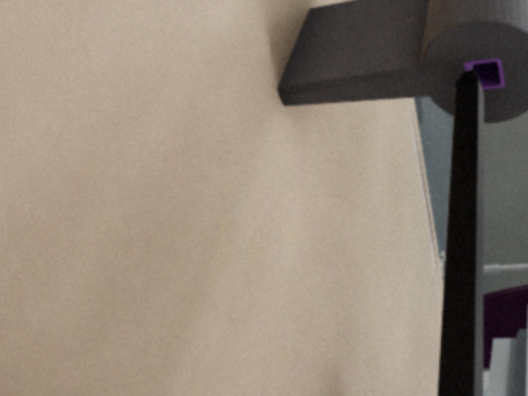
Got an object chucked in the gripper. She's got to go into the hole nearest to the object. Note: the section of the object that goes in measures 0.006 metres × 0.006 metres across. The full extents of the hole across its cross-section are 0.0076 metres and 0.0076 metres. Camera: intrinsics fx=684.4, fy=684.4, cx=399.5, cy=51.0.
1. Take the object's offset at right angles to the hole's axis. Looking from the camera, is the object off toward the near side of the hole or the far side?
Near side

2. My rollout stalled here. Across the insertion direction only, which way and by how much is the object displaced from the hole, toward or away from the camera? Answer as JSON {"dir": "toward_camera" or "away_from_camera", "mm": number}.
{"dir": "toward_camera", "mm": 1.6}

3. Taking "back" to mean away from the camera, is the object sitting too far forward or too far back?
too far forward

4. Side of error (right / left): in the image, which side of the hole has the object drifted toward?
Left

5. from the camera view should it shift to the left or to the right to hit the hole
to the right

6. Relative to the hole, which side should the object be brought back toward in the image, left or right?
Right
